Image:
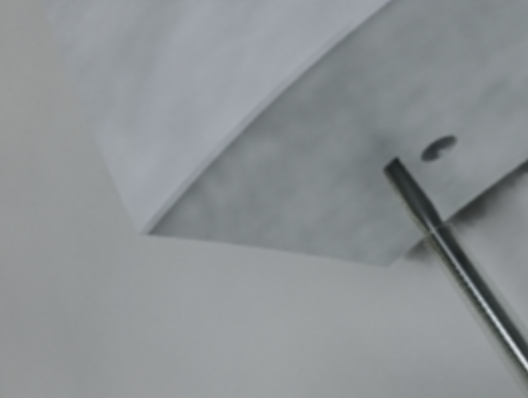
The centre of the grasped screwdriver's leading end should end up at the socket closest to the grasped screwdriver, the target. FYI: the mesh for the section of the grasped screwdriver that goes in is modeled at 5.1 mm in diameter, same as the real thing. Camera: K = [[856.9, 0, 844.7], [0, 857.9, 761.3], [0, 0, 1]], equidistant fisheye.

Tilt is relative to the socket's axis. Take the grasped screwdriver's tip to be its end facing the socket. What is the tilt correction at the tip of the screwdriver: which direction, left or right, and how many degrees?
Right, 3°
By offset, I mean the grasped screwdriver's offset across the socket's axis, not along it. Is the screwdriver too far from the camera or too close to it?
Too close to the camera, by 5.9 mm.
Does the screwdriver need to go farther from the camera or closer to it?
Farther from the camera, by 5.9 mm.
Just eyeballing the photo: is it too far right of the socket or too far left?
It's too far left.
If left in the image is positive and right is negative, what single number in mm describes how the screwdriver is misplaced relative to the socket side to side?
+6.9 mm
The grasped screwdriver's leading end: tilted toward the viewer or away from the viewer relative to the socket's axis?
toward
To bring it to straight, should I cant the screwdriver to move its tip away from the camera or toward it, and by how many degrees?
Tip away from the camera, 4°
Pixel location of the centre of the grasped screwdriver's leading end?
(389, 163)
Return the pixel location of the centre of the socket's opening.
(439, 148)
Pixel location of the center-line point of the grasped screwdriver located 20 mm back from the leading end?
(461, 267)
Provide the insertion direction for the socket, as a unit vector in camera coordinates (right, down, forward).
[-0.49, -0.79, -0.37]
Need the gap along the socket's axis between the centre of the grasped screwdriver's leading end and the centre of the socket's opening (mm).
0.7 mm
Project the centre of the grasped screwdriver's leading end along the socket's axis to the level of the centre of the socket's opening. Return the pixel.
(387, 160)
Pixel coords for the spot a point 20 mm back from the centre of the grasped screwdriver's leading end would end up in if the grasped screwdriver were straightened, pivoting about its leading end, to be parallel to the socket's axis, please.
(453, 268)
